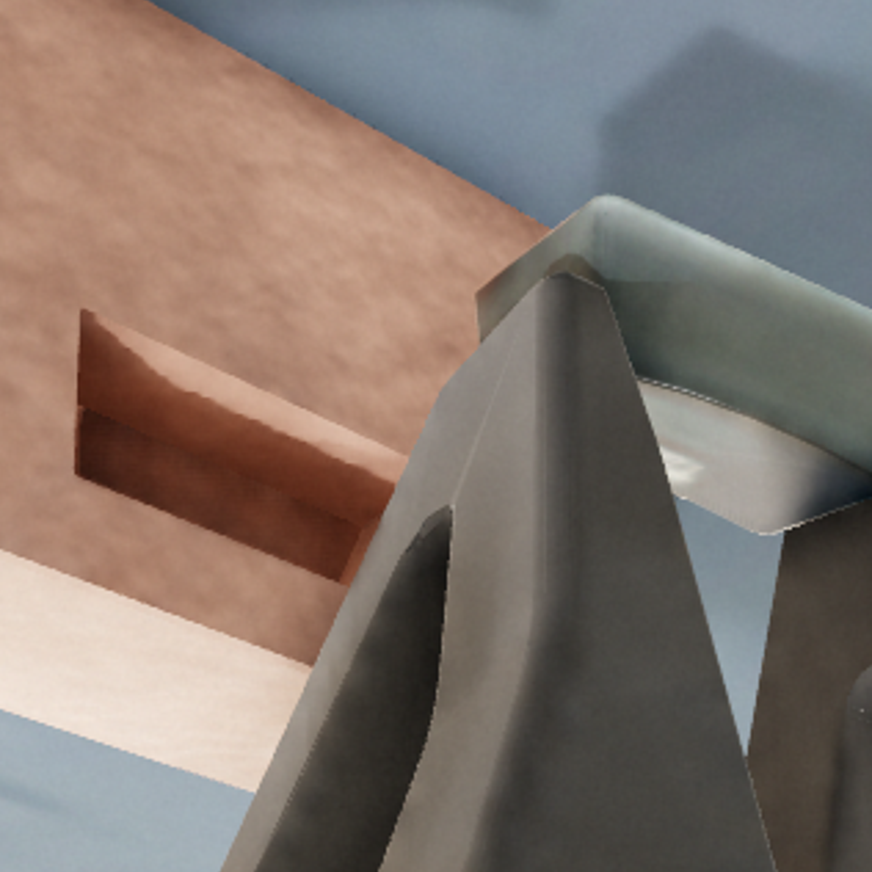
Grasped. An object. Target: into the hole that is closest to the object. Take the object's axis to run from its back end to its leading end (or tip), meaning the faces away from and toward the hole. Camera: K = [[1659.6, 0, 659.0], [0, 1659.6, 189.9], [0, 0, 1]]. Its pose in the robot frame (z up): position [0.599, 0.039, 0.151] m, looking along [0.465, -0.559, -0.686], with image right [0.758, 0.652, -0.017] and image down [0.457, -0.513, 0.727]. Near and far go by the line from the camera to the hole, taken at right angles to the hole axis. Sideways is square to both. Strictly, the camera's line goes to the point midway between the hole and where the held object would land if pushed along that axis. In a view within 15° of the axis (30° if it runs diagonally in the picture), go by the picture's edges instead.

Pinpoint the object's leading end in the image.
[634, 426]
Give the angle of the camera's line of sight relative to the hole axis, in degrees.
39.6
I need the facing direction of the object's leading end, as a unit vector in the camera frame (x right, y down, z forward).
[-0.53, 0.42, 0.73]
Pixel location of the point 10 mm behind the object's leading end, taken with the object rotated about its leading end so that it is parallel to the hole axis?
[733, 360]
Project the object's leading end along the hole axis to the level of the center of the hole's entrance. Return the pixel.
[444, 554]
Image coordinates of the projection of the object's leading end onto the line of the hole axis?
[434, 318]
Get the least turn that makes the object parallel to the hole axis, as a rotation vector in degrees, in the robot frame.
[-11, 0, -7]
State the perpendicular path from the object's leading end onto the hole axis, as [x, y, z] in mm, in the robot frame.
[-16.6, 0.0, -0.6]
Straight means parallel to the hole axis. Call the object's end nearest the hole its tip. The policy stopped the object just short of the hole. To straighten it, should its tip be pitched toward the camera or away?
Its tip should be pitched toward the camera.
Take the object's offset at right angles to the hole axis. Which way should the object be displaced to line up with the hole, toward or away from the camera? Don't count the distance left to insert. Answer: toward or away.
toward
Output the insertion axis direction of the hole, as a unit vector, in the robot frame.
[0.00, -1.00, 0.00]
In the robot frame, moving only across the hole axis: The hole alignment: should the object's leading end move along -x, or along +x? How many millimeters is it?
16.6 mm -x
